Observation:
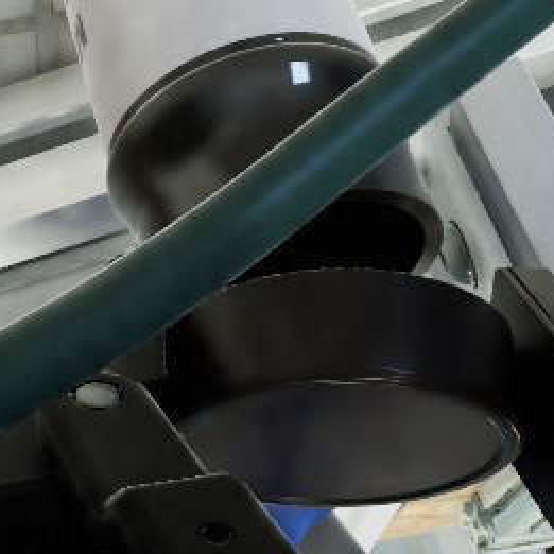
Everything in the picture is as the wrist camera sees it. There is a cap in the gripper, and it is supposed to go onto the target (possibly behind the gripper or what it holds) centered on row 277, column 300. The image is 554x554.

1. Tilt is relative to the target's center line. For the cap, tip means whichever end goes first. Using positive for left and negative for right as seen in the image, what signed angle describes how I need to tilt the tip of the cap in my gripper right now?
14.8°
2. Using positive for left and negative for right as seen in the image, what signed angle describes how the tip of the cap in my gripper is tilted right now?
-14.8°
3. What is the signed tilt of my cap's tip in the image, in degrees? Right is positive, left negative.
14.8°
